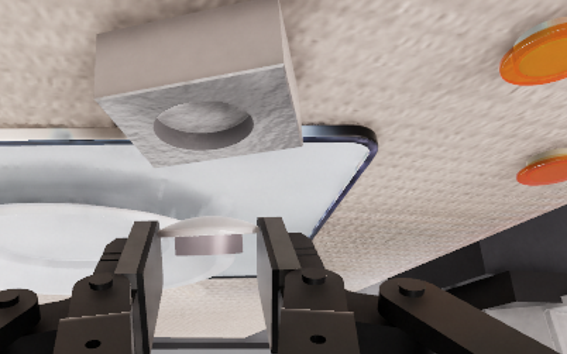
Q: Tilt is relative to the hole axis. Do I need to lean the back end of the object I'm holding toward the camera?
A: Yes.
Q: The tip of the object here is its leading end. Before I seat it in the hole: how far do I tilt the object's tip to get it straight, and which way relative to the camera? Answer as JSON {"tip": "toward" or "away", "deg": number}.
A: {"tip": "away", "deg": 17.3}
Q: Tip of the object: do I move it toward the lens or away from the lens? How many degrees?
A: Away from the lens, 17.3°
